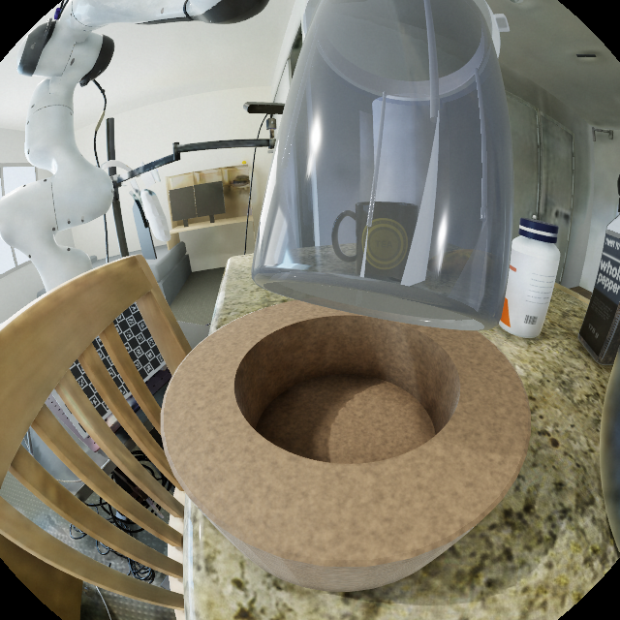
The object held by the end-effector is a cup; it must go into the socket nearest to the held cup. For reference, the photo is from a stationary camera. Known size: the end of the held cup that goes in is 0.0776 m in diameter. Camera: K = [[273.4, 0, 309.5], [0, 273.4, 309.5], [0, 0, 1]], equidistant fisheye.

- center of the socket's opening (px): [347, 366]
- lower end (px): [373, 310]
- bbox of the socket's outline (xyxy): [234, 315, 460, 462]
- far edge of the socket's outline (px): [352, 315]
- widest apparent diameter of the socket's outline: 226 px
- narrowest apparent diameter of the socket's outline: 147 px
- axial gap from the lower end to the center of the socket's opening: 25.1 mm
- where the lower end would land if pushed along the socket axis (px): [368, 377]
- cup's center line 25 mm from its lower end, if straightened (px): [375, 223]
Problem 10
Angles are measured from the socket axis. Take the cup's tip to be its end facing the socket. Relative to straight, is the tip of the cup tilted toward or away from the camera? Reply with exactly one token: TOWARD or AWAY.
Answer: TOWARD
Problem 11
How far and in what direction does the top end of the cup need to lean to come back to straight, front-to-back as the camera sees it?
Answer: 30° toward the camera
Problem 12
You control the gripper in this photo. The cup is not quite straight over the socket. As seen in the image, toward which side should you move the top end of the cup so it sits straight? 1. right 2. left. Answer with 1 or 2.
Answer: 2
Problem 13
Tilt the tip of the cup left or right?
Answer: Right
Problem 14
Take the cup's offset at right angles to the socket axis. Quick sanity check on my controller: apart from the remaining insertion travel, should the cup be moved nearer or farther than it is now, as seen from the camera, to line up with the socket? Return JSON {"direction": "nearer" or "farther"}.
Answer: {"direction": "farther"}
